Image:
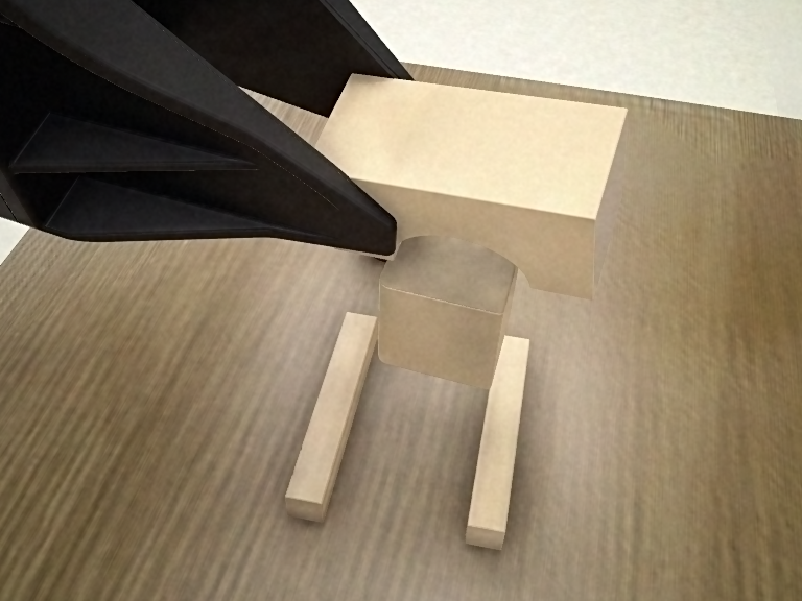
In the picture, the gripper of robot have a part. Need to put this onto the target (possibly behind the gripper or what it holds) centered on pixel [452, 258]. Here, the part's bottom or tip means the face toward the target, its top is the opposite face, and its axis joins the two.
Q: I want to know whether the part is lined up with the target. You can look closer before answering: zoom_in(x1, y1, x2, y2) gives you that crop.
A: zoom_in(270, 0, 750, 480)
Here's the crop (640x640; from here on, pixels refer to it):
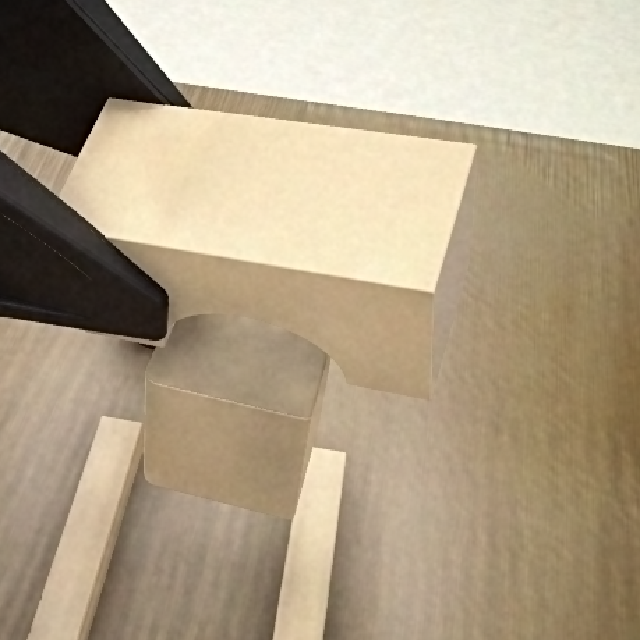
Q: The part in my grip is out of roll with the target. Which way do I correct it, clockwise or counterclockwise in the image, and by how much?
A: Counterclockwise, by 4°.
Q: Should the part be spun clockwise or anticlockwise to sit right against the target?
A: anticlockwise
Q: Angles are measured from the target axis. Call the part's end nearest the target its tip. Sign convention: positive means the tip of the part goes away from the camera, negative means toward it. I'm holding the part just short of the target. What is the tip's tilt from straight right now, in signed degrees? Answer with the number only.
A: 12
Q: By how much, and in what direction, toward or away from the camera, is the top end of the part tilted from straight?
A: 12° toward the camera
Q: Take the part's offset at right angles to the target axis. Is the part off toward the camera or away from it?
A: away
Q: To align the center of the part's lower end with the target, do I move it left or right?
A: Left
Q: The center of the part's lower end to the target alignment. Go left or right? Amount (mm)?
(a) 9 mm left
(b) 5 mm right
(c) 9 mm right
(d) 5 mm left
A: d
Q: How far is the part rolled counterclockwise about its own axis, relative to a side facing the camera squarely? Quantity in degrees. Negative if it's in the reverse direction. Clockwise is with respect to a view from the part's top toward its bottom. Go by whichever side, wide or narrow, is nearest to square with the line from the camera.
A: -24
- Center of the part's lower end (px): (274, 298)
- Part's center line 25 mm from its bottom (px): (258, 203)
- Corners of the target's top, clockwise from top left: (184, 278), (341, 312), (309, 419), (139, 379)
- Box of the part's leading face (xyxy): [84, 210, 469, 401]
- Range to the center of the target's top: 21.2 cm
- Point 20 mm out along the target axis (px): (251, 260)
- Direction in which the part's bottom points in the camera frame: [0.17, 0.53, 0.83]
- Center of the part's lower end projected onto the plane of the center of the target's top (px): (269, 342)
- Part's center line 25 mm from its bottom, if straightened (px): (287, 182)
